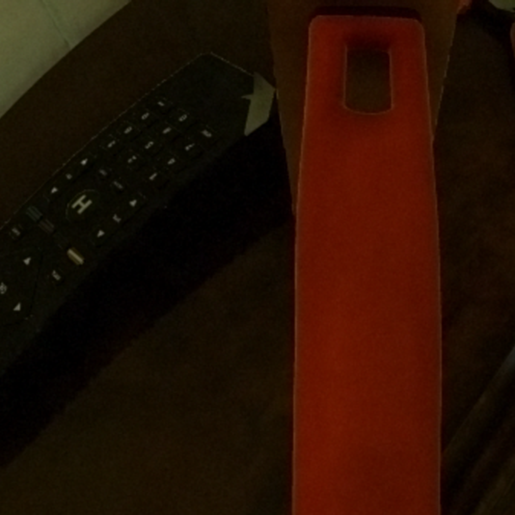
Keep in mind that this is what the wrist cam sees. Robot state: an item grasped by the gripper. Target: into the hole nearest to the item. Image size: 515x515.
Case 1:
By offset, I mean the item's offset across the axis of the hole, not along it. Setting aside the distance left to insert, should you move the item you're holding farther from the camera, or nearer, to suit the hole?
Farther
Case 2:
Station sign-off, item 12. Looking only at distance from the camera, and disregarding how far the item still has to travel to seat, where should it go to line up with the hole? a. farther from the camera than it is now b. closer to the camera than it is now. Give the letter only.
a
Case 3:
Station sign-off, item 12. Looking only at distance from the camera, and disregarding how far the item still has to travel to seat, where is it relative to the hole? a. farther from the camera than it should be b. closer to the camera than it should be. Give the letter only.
b
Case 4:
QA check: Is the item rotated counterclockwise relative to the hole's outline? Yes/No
No
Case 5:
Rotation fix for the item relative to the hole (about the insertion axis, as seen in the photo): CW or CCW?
CCW
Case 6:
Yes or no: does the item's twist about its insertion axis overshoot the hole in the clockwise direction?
Yes
